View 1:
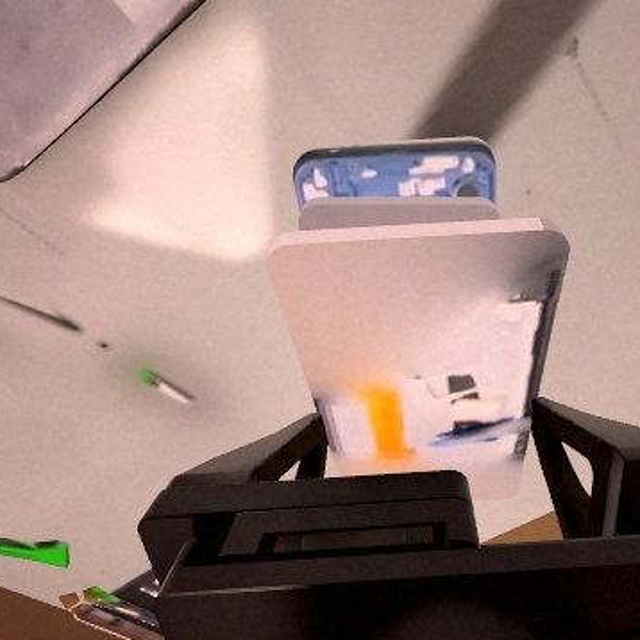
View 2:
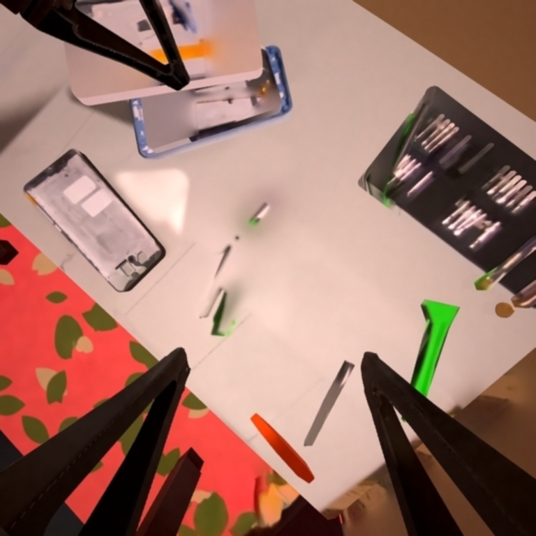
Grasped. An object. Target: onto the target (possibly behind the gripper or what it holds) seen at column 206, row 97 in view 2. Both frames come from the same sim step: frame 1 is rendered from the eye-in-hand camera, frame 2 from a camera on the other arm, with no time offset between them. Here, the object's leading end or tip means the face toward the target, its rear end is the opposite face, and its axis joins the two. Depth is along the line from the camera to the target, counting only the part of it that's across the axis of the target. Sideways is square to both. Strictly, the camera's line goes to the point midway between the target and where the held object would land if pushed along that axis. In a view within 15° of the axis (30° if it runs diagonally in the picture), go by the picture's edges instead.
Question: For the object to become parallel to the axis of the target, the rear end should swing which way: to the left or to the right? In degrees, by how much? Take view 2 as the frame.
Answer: left, 7°

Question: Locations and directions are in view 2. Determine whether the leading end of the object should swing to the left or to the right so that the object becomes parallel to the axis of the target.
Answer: right

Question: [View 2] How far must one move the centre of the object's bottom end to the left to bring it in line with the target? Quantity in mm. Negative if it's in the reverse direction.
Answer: -11

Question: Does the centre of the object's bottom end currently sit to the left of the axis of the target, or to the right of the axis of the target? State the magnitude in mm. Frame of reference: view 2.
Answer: left, 11 mm

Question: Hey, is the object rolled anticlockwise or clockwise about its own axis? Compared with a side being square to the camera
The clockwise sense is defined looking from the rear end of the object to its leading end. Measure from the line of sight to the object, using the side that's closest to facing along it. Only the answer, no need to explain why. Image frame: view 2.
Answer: clockwise

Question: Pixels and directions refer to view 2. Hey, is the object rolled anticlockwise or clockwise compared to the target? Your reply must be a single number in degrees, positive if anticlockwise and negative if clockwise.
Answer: 0

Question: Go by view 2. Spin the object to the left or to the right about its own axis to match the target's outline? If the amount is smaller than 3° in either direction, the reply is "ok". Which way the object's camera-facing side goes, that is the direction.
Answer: ok

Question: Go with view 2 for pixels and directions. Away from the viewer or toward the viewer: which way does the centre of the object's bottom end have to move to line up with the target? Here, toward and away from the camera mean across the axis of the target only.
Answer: toward

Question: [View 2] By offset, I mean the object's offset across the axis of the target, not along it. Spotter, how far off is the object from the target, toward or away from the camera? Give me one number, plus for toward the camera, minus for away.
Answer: -8 mm

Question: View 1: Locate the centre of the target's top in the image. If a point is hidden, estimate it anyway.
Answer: [411, 353]

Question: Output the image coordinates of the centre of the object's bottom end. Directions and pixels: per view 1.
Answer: [426, 399]

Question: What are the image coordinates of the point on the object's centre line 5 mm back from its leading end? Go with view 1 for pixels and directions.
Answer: [427, 409]

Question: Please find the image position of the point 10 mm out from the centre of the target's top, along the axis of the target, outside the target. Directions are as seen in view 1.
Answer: [412, 368]

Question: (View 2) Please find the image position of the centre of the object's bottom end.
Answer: [169, 46]

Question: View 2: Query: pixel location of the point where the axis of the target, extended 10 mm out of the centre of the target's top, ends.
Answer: [202, 87]

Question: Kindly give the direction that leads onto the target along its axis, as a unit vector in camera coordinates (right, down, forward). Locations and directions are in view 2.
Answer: [0.08, 0.03, 1.00]

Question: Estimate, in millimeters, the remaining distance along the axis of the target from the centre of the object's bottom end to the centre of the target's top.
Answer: 42 mm

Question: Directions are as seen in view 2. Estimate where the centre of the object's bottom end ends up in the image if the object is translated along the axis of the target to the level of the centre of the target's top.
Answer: [194, 95]

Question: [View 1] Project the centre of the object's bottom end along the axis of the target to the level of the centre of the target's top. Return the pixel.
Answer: [421, 331]
